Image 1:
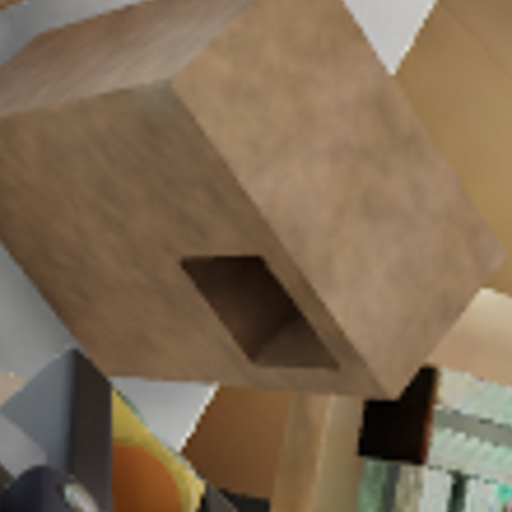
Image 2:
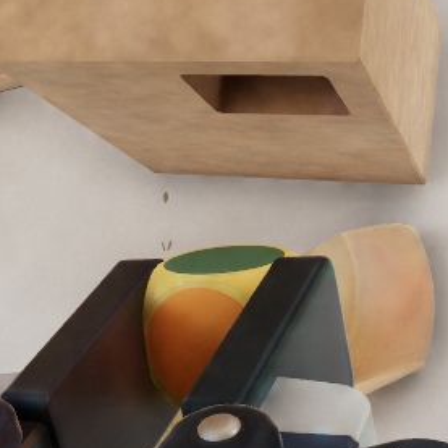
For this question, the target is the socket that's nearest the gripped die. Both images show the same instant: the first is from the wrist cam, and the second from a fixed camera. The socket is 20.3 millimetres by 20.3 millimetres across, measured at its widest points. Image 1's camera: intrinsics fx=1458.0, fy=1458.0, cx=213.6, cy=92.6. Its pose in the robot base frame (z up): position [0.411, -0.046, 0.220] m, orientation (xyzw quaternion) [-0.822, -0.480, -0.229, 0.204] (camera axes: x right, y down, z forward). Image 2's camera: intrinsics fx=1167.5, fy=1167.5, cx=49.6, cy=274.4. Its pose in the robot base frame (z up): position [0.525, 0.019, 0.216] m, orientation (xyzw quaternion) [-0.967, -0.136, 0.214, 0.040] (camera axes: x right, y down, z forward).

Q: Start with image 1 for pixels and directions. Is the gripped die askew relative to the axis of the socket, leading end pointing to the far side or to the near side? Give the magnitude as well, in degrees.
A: near side, 23°
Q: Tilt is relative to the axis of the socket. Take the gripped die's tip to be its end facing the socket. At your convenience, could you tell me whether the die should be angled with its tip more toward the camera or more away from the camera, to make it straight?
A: Away
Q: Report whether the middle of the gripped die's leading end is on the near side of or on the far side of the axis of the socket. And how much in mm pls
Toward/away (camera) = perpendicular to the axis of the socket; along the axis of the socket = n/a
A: near side, 5 mm
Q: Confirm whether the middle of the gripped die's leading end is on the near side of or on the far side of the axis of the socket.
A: near side
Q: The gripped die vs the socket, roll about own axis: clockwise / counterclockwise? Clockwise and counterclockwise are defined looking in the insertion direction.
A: counterclockwise
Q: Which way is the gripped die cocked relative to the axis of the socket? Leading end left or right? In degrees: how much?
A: right, 4°
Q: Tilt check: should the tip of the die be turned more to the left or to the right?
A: left
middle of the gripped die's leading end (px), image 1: (154, 430)
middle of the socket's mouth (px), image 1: (256, 312)
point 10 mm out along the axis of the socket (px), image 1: (212, 363)
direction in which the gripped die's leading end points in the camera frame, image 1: [0.72, -0.68, 0.14]
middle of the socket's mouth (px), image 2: (267, 95)
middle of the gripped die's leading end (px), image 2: (223, 259)
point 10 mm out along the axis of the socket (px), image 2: (259, 165)
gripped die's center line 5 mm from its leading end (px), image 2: (227, 294)
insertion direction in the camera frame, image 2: [0.13, -0.99, 0.09]
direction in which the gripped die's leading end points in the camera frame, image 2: [-0.13, -0.97, -0.22]
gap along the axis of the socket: 24 mm
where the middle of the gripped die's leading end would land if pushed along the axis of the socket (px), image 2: (243, 85)
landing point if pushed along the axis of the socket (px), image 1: (269, 300)
